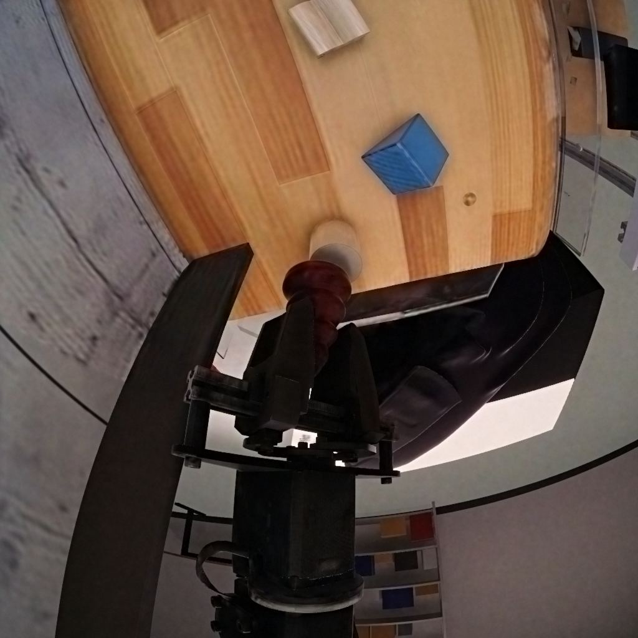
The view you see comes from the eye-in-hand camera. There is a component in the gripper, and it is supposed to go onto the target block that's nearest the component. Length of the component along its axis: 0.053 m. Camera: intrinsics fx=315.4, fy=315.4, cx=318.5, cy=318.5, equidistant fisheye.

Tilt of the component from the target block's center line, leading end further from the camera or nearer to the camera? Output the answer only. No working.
nearer
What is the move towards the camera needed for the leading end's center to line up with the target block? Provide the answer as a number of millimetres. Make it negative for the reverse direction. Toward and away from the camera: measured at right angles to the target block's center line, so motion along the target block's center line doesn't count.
-1
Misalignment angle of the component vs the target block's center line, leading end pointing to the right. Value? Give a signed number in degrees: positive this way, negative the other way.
2.1
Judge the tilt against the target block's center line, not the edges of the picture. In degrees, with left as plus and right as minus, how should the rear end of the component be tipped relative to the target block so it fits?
-2.1°
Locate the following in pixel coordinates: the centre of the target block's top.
[335, 266]
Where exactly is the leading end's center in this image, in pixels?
[317, 277]
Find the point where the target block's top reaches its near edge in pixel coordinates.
[335, 243]
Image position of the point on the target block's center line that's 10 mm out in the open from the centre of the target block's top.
[336, 278]
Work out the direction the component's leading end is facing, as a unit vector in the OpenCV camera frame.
[0.04, -0.86, 0.51]
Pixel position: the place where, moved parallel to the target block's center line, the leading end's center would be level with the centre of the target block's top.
[317, 265]
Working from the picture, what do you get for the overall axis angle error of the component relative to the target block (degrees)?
15.1
